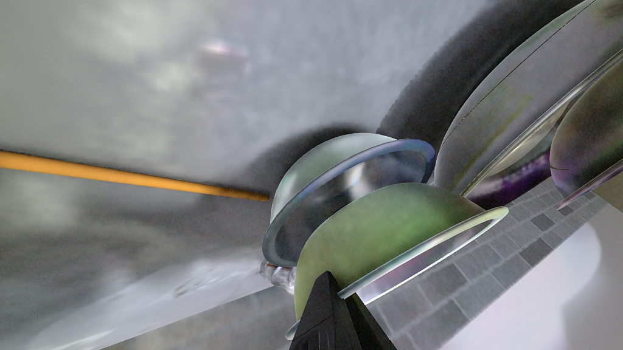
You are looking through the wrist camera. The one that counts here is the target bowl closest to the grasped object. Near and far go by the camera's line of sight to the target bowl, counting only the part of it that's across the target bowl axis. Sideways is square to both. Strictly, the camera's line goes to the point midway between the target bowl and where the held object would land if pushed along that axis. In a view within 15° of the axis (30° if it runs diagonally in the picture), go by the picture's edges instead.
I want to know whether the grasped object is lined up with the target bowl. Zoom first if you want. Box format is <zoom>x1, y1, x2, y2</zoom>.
<zoom>150, 0, 500, 350</zoom>
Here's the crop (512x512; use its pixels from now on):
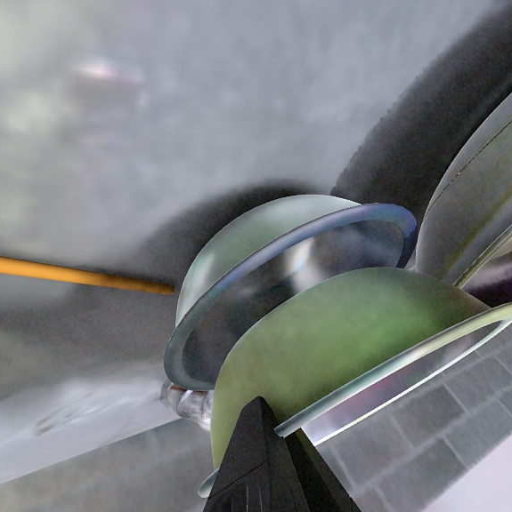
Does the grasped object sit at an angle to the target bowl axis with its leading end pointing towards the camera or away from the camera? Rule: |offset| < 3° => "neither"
neither
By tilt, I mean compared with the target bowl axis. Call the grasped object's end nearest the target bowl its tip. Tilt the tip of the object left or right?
Left
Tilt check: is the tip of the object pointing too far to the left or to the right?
right
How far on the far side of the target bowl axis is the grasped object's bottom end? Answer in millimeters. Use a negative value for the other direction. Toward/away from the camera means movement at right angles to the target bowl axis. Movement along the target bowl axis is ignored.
-12
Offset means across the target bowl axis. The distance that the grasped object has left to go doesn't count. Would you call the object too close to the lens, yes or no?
Yes
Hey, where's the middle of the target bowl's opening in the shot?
[299, 315]
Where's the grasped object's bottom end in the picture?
[307, 325]
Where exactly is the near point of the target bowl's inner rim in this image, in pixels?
[264, 263]
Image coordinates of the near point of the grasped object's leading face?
[288, 296]
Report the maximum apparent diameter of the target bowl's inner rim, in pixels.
261 px
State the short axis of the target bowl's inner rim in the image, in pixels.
96 px
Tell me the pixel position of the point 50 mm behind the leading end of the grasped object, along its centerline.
[360, 410]
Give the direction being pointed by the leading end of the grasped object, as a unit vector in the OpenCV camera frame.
[-0.43, -0.74, 0.52]
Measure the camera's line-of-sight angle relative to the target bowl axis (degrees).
69.9°
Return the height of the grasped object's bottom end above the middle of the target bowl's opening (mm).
12 mm
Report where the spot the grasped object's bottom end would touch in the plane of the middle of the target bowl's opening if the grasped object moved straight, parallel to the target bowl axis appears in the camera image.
[295, 308]
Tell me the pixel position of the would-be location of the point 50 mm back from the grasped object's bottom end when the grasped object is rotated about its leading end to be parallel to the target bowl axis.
[363, 408]
